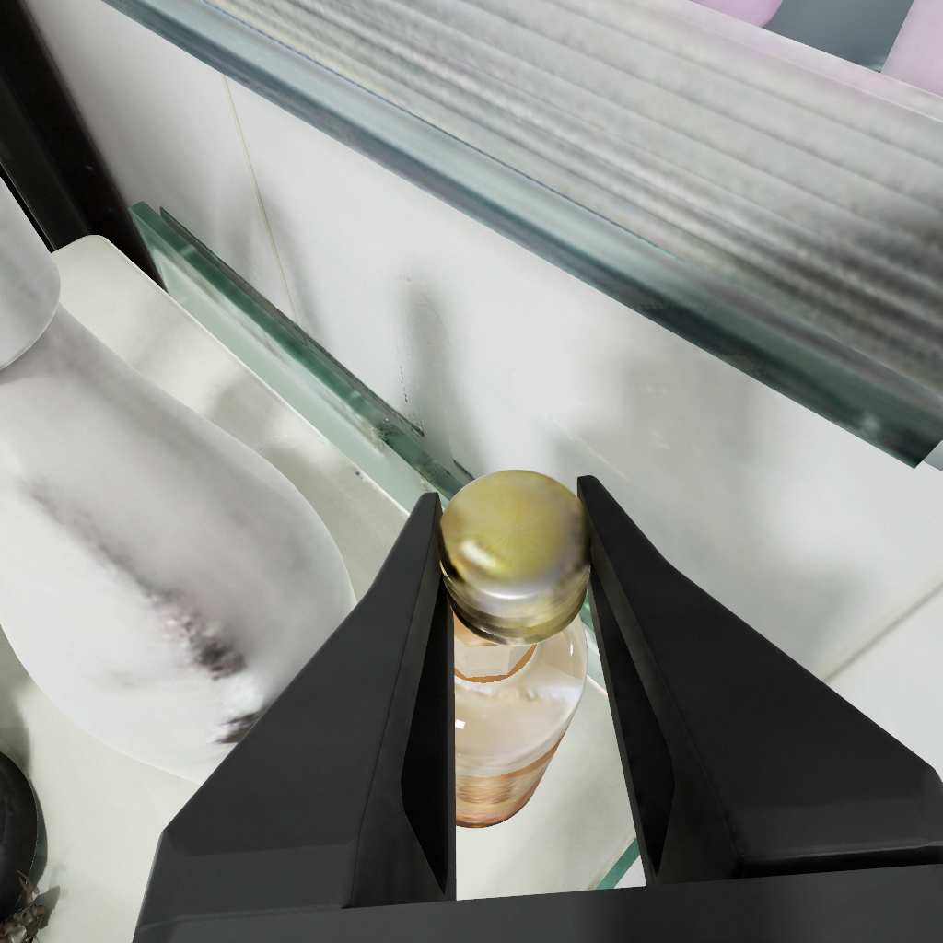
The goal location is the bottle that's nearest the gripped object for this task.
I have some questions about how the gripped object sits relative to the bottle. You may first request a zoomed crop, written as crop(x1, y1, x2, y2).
crop(380, 450, 630, 700)
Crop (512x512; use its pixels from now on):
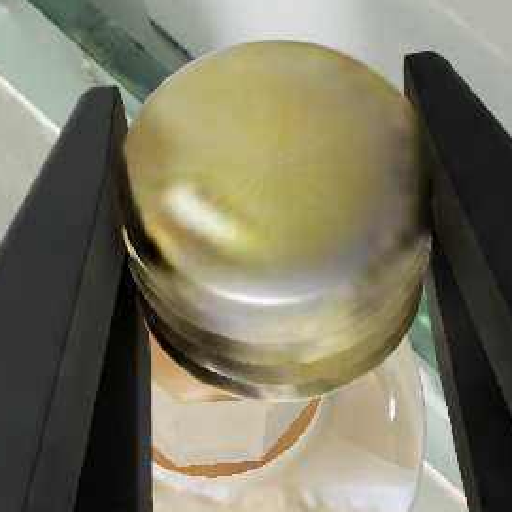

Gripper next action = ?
Swing the gripped object's back end 5° to the right, pivoting on its lower end. Shift the gripped object 5.7 mm to the left and 3.1 mm toward the viewer. Then slide it straight on.

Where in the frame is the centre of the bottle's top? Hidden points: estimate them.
(211, 312)

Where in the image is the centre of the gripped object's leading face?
(277, 261)

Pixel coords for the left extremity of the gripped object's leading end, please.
(133, 255)

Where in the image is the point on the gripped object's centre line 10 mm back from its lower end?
(273, 210)

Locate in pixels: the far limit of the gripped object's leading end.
(284, 134)

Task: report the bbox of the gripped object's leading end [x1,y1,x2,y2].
[133, 134, 425, 402]

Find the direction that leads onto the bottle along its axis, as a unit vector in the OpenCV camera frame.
[0.01, 0.53, 0.85]

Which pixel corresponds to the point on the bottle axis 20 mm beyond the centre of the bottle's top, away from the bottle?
(213, 217)

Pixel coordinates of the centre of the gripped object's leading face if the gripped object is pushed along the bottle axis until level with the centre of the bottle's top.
(274, 285)

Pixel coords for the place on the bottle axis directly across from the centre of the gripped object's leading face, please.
(211, 288)
